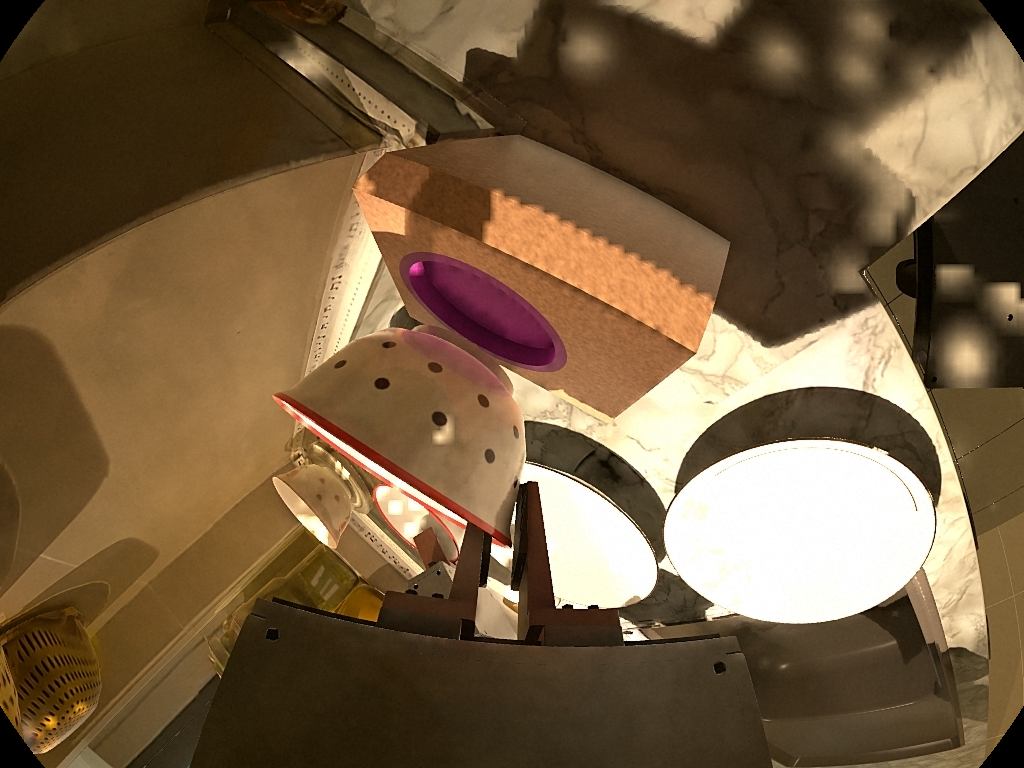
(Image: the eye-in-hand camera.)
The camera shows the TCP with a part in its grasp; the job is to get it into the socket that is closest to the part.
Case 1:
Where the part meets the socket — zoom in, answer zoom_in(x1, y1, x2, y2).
zoom_in(280, 170, 670, 560)
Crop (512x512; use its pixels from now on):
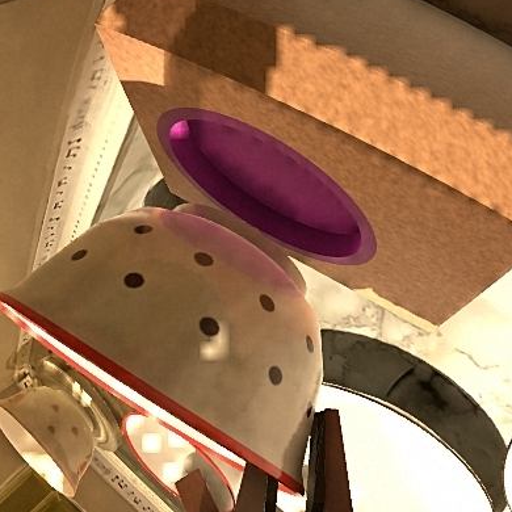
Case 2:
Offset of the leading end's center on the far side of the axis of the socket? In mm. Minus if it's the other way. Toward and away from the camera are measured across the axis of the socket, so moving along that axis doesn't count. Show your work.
Leading end at x=237, y=255, socket at x=261, y=194
Gap along the axis ≈ 21.2 mm
Pushed straight in, it lands at x=268, y=206
Its miss has a component of 6.4 px away from the camera
Scale that way ≈ 0.96 px/mm
Offset = 6.4 / 0.96 = 6.7 mm
So: +6.7
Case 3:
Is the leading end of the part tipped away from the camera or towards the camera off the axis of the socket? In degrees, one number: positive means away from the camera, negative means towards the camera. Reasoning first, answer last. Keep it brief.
If it were straight, the part would be seen about 77° from end-on
It's seen about 69° from end-on
Its rear end leans 77 - 69 = 8° towards the camera, so its leading end points away from the camera
So: +8
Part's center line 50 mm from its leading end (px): x=157, y=379
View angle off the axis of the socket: 70 degrees
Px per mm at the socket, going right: 2.9
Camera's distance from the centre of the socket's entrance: 18.7 cm
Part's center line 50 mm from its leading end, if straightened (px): x=160, y=382
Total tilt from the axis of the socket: 8 degrees
